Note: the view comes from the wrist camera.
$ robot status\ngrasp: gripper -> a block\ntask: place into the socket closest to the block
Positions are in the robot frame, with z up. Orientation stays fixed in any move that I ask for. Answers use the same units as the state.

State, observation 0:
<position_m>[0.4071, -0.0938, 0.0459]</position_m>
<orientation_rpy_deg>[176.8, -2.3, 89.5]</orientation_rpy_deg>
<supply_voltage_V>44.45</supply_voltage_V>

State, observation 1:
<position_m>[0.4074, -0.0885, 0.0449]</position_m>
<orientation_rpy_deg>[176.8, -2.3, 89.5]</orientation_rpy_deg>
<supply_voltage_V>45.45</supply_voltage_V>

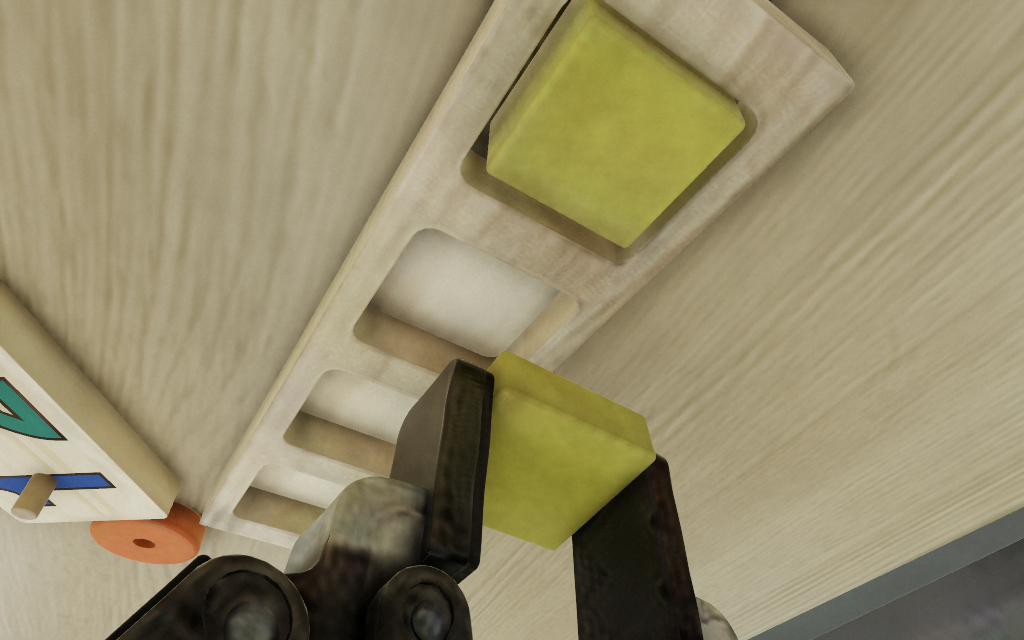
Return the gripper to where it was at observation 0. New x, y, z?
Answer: [0.4071, -0.0938, 0.0459]

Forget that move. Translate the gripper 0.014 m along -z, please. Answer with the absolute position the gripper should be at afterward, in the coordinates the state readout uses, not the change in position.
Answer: [0.4074, -0.0885, 0.0309]

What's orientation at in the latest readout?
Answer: [176.8, -2.3, 89.5]
